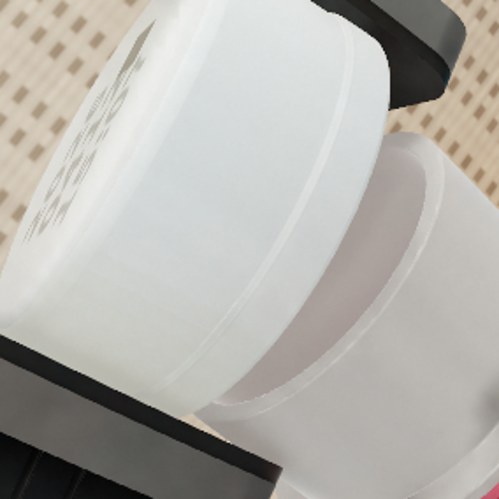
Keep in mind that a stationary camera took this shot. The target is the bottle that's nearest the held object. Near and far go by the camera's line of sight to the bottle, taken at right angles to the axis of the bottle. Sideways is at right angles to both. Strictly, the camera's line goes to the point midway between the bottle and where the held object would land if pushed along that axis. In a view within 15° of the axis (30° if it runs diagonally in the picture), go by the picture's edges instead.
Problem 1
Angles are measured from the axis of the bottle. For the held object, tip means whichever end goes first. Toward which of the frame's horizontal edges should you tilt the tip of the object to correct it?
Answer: Toward the bottom edge

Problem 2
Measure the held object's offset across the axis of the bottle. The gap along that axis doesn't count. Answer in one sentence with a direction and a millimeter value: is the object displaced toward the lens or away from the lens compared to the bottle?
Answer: It is displaced 1.8 mm away from the lens.

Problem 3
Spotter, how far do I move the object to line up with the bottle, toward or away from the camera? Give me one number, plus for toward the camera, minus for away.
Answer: +1.8 mm
